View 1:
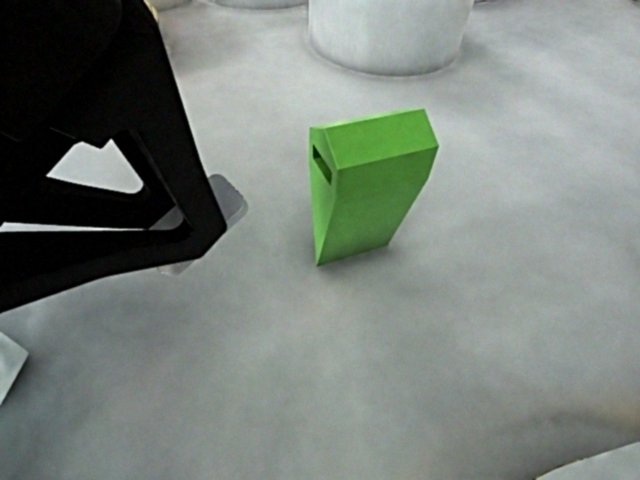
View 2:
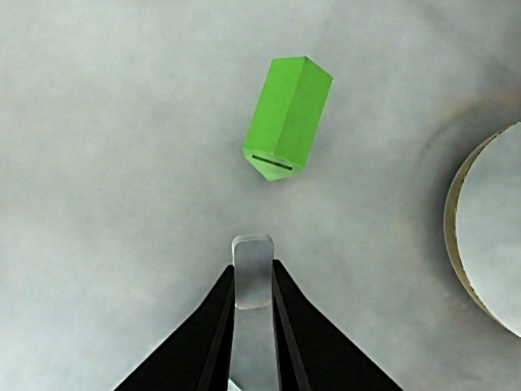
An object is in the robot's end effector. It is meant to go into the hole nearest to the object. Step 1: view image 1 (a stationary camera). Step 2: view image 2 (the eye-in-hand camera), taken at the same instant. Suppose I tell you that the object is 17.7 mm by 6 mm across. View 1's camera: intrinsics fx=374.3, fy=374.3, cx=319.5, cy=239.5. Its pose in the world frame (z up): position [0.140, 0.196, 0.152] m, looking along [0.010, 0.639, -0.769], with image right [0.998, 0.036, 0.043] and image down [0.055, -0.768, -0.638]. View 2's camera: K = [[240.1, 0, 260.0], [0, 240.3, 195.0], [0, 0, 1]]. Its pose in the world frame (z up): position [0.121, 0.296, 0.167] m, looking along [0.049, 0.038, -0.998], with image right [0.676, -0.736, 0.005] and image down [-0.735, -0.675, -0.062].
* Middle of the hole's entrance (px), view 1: (321, 164)
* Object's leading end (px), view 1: (235, 188)
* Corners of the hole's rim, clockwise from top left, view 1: (312, 143), (332, 172), (331, 186), (312, 157)
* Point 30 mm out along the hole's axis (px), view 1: (242, 182)
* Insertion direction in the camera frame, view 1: [0.93, -0.26, 0.27]
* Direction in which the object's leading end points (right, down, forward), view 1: [0.72, -0.68, 0.11]
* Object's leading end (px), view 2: (253, 236)
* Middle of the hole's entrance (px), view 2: (272, 162)
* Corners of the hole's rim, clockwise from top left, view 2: (251, 154), (292, 167), (291, 170), (252, 157)
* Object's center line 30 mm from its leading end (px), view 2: (253, 293)
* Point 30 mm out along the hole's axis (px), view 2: (250, 228)
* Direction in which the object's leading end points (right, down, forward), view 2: [0.01, -0.95, -0.32]
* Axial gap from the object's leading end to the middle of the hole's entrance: 33.0 mm
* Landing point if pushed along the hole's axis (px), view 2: (276, 164)
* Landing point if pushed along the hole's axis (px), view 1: (324, 168)
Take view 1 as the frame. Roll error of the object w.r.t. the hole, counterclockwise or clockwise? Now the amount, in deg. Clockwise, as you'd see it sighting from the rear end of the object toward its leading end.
Clockwise, 16°
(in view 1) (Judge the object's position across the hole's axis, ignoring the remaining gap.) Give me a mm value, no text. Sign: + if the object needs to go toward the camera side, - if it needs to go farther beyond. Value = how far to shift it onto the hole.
-1.8
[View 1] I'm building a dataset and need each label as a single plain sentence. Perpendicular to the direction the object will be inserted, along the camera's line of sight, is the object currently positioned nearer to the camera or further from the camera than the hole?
It is positioned nearer to the camera.
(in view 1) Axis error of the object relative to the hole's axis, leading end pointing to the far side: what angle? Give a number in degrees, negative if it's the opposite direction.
-3
